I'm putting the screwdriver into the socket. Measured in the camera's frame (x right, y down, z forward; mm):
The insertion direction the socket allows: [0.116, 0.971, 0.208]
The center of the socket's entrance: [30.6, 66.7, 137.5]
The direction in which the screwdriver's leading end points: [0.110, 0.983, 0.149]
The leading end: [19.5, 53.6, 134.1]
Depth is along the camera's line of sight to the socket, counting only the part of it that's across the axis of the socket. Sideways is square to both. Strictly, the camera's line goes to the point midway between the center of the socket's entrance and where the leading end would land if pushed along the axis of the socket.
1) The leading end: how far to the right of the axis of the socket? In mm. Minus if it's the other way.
-9.3
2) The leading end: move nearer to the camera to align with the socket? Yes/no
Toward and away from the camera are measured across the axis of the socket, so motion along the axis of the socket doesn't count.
No
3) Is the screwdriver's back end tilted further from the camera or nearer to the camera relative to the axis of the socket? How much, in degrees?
3 deg further
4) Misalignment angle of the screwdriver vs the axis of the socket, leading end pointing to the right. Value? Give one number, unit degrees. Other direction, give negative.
0
